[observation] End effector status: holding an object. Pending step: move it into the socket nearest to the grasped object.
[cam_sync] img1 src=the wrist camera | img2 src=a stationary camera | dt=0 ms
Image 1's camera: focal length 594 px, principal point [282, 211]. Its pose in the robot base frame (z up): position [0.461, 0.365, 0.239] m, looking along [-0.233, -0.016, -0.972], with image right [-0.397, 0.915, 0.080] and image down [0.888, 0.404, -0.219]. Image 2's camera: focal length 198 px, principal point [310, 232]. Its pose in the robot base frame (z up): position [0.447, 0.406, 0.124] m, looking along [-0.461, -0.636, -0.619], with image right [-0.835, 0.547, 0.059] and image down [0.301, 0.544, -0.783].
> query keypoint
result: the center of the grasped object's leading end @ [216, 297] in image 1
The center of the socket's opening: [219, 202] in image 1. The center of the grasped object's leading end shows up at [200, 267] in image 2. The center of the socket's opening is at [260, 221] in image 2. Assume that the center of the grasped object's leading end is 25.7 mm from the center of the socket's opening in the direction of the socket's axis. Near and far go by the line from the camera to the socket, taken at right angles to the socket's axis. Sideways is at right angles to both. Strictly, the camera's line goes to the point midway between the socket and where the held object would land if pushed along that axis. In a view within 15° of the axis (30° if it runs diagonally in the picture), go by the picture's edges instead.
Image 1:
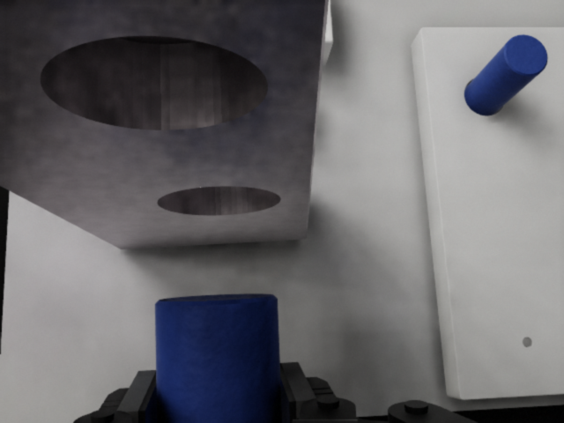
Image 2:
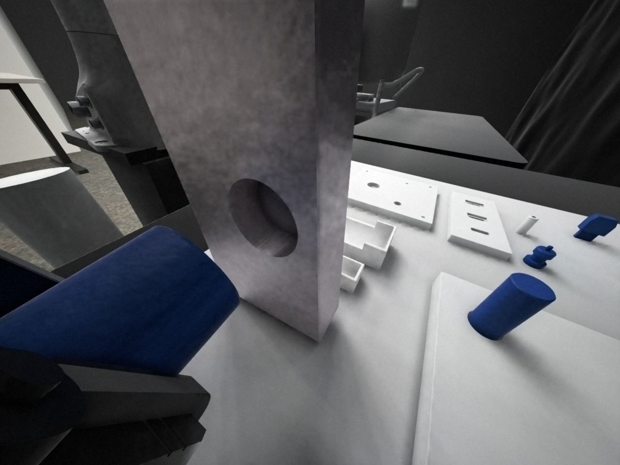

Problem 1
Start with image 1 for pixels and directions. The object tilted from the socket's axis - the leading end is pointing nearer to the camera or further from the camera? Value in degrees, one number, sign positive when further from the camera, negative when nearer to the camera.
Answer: -7
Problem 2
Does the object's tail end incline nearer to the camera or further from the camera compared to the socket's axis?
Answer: further
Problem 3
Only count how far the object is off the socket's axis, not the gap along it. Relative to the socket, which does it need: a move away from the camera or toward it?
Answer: toward
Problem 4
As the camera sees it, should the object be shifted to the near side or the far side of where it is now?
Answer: the near side
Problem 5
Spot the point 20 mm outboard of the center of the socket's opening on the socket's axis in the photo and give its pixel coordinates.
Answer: [221, 274]
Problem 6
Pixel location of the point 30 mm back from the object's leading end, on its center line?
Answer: [220, 411]
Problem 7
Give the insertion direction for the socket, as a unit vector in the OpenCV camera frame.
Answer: [-0.05, -0.98, 0.22]
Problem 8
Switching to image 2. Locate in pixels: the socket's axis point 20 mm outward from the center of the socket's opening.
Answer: [217, 252]
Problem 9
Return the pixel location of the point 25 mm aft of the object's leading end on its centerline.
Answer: [107, 346]
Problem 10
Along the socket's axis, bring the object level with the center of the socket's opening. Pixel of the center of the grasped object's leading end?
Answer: [258, 225]
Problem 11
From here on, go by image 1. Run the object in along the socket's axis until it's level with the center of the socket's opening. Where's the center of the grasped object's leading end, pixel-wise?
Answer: [214, 204]
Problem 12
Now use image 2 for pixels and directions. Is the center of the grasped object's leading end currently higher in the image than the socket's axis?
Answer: no
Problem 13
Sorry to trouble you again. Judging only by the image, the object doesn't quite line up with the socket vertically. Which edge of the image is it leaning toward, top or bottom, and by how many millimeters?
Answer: Bottom, 1 mm
